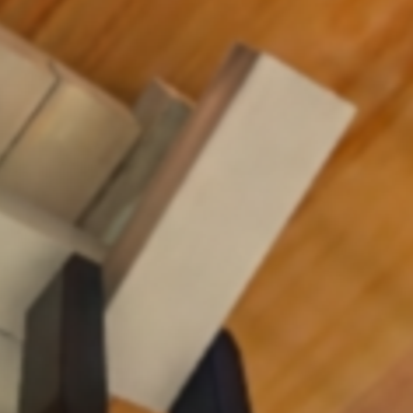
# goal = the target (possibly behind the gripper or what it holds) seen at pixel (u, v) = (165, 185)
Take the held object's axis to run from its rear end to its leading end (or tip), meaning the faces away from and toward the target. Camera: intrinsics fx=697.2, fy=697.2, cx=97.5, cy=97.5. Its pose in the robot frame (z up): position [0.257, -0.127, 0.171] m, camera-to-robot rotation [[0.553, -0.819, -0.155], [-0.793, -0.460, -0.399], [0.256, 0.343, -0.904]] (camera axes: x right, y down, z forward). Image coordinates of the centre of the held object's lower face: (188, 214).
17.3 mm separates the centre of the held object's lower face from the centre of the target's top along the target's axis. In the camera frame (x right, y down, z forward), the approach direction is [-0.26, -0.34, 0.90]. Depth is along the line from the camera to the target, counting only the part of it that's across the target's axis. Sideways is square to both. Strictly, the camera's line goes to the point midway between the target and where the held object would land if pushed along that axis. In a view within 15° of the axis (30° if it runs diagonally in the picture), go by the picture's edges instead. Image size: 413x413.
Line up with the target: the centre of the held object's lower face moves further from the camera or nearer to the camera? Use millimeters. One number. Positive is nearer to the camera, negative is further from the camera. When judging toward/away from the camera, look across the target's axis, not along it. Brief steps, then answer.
Leading end at (188, 214), target at (165, 185)
Gap along the axis ≈ 17.3 mm
Pushed straight on, it lands at (161, 179)
Its miss has a component of 7.6 px nearer to the camera
Scale that way ≈ 3.48 px/mm
Offset = 7.6 / 3.48 = 2.2 mm
Final answer: -2.2
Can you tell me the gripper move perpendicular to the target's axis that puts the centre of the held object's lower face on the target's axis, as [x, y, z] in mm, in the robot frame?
[-1.0, -2.0, 0.0]
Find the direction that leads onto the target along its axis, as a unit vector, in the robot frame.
[0.00, 0.00, -1.00]
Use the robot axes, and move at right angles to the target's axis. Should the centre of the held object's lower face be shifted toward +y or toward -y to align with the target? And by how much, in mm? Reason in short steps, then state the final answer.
Move to the right ≈ -0.3 mm, along [0.93, -0.36, 0.00]
Move further from the camera ≈ 2.2 mm, along [-0.36, -0.93, 0.00]
y: -0.3 × -0.36 + 2.2 × -0.93 = -1.9 mm
Final answer: -y, 1.9 mm
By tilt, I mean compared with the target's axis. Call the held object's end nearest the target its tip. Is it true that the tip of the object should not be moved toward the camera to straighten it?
No
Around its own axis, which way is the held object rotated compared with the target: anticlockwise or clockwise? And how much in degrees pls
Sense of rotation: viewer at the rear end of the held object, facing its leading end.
anticlockwise, 3 degrees
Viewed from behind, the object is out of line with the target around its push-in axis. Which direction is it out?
Counterclockwise
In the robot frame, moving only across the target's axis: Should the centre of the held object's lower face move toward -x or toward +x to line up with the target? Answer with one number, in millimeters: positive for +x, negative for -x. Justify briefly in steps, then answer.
Move to the right ≈ -0.3 mm, along [0.93, -0.36, 0.00]
Move further from the camera ≈ 2.2 mm, along [-0.36, -0.93, 0.00]
x: -0.3 × 0.93 + 2.2 × -0.36 = -1.1 mm
Final answer: -1.1
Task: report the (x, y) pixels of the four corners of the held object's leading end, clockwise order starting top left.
(234, 38), (322, 91), (147, 373), (56, 335)
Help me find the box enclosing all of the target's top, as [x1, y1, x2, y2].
[78, 94, 250, 269]
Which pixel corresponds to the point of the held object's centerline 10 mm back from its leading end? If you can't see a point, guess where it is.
(203, 234)
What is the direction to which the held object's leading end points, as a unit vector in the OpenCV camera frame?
[-0.18, -0.24, 0.95]
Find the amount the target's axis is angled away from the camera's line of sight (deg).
34 degrees
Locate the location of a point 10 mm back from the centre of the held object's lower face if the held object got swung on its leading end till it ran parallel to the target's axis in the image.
(206, 238)
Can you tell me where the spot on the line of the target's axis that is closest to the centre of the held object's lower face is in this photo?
(192, 221)
